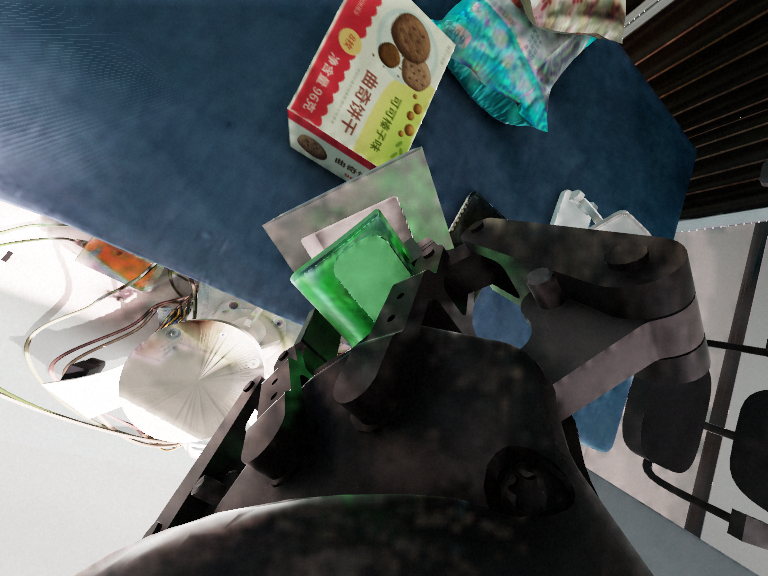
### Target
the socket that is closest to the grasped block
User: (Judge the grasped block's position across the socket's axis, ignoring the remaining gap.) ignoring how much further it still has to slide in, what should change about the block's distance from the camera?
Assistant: make it closer
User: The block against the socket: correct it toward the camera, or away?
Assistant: toward the camera
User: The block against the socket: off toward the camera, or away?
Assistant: away
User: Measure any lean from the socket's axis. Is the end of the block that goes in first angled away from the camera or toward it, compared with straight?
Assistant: away
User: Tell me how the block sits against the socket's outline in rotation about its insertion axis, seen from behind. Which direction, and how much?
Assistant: Counterclockwise, 12 degrees
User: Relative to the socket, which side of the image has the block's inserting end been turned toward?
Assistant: Right
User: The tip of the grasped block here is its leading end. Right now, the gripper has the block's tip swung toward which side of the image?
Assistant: Right
